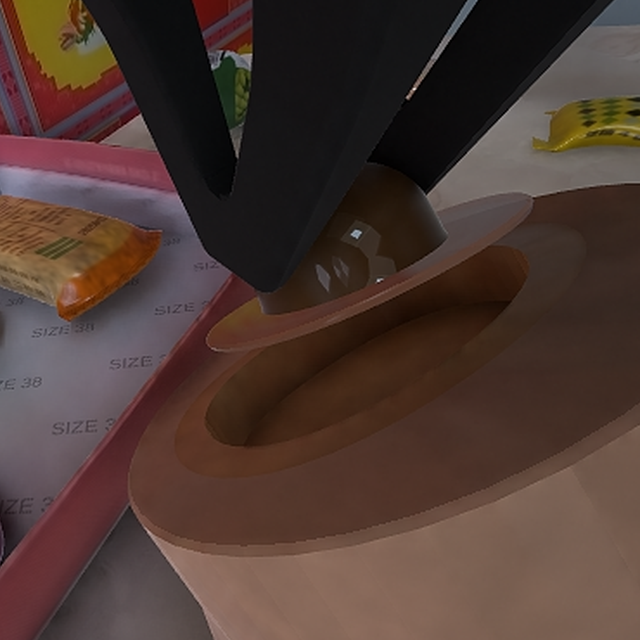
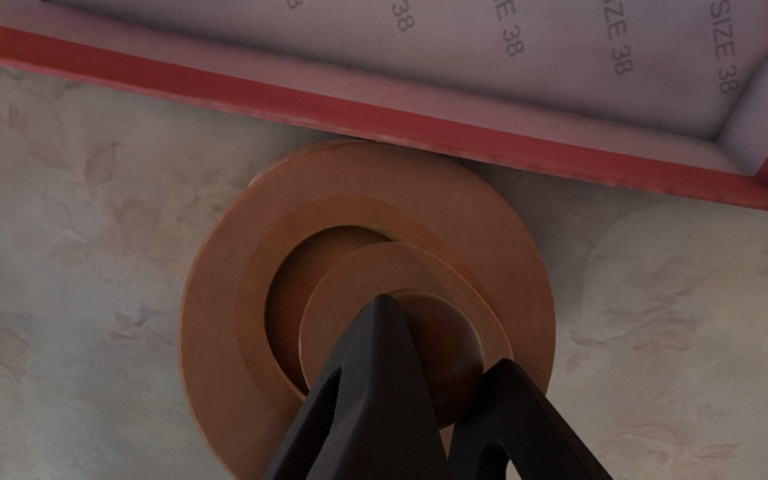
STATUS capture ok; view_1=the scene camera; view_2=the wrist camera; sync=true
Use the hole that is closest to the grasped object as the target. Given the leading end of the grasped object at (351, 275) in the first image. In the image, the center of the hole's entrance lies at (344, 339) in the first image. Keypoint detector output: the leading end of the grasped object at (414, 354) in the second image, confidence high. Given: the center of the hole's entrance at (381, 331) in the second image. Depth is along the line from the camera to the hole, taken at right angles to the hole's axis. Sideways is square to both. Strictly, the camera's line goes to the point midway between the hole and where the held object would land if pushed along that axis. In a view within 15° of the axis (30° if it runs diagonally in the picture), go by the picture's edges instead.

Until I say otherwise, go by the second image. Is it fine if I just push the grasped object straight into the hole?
No. Swing the grasped object's rear end 7° toward the viewer, pivoting on its leading end. Shift the grasped object 0.0012 m toward the top of the picture and 0.0064 m toward the viewer. Then guide it straight in.
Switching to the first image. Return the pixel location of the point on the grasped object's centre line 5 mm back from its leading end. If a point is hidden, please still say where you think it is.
(338, 247)
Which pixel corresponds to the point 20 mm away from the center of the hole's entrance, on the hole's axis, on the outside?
(277, 231)
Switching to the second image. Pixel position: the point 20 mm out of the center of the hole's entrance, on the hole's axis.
(405, 342)
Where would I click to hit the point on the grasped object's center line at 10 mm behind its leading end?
(434, 365)
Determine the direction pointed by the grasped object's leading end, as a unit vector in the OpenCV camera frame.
[-0.31, -0.01, 0.95]
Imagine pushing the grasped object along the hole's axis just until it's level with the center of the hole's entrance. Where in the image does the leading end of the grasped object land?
(405, 349)
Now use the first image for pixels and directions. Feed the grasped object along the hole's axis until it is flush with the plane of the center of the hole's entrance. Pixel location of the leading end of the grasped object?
(376, 315)
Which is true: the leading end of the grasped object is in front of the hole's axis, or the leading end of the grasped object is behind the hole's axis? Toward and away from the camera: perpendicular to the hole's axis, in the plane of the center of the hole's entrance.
behind
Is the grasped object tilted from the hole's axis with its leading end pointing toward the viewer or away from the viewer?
toward
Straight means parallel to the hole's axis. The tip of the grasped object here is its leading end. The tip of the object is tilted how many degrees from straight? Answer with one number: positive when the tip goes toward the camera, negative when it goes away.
+3°
